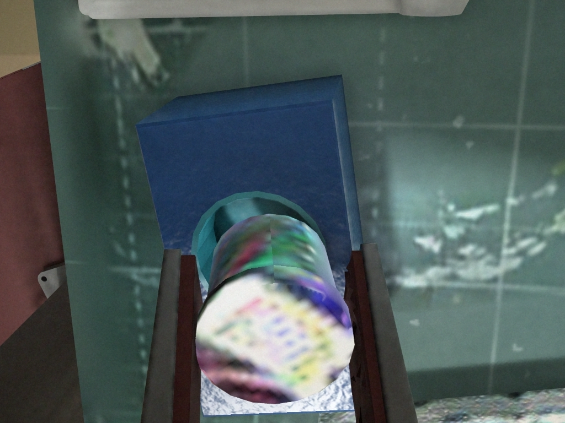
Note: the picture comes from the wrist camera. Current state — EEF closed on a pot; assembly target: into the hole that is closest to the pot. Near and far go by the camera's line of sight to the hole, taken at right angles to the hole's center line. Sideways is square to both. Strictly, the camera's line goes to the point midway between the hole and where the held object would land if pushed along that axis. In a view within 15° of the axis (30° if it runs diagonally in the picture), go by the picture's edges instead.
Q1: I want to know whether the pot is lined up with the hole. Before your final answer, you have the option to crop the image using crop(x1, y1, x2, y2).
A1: crop(130, 143, 410, 423)
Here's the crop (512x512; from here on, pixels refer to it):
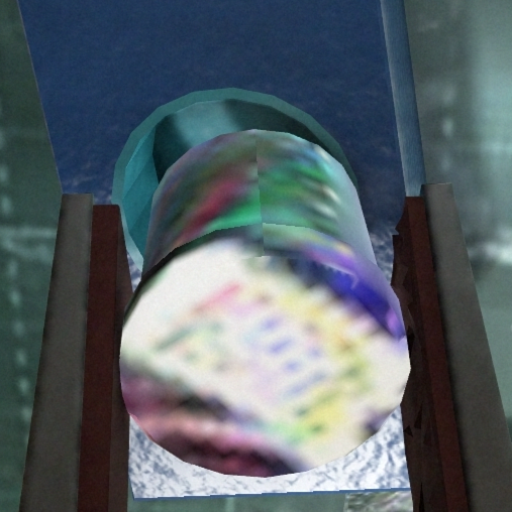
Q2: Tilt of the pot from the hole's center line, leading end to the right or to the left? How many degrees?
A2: Left, 14°
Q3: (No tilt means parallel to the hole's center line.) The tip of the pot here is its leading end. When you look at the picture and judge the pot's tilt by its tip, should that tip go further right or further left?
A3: The tip should go further right.
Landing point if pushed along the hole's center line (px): (259, 207)
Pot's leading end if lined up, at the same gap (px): (229, 219)
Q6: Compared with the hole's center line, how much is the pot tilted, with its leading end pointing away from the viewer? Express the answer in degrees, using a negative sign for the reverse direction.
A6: -6
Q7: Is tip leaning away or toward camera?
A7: toward
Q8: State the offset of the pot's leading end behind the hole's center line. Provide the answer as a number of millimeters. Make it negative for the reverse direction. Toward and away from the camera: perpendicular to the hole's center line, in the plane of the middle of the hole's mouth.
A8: -2
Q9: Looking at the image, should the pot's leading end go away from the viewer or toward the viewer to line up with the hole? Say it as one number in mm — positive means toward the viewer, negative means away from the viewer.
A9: -2
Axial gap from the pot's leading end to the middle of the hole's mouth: 4 mm
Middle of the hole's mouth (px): (234, 207)
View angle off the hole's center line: 27°
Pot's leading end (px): (255, 219)
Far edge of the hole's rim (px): (196, 300)
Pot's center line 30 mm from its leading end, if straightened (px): (210, 333)
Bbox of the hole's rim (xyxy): [121, 98, 351, 310]
